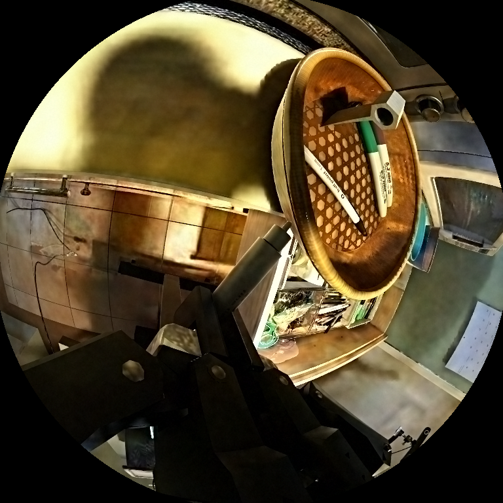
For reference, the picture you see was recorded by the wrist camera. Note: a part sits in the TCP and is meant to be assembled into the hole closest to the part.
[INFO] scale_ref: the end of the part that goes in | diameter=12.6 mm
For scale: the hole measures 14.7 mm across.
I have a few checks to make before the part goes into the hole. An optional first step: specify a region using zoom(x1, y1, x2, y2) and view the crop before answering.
zoom(160, 0, 470, 310)
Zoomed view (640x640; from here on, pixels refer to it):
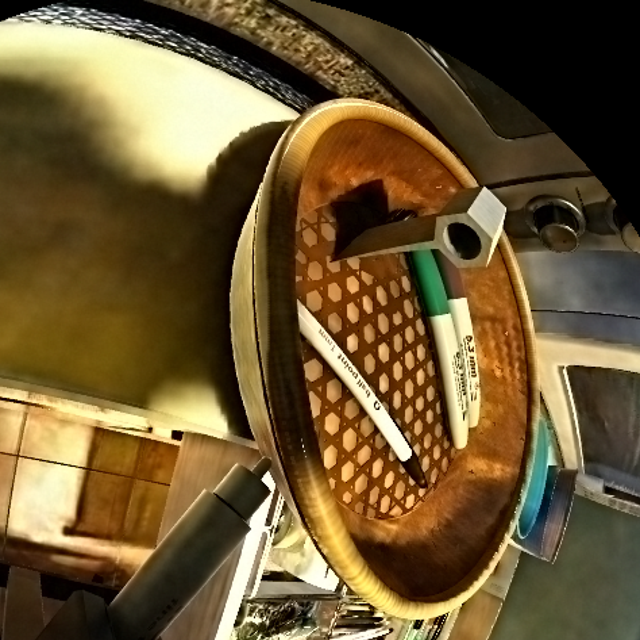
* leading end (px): (270,458)
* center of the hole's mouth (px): (462,241)
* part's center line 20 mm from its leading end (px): (205,534)
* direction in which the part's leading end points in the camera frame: [0.65, -0.76, -0.03]
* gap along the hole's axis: 112.1 mm
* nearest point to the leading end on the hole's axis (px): (300,475)
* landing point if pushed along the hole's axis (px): (442,235)
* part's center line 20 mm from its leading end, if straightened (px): (207,535)
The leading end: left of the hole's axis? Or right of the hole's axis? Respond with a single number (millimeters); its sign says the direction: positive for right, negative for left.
-6.5
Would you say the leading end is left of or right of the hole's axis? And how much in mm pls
6.5 mm left
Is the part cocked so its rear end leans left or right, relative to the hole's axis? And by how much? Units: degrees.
1° left
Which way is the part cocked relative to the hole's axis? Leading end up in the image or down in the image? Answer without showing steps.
up
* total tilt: 5°
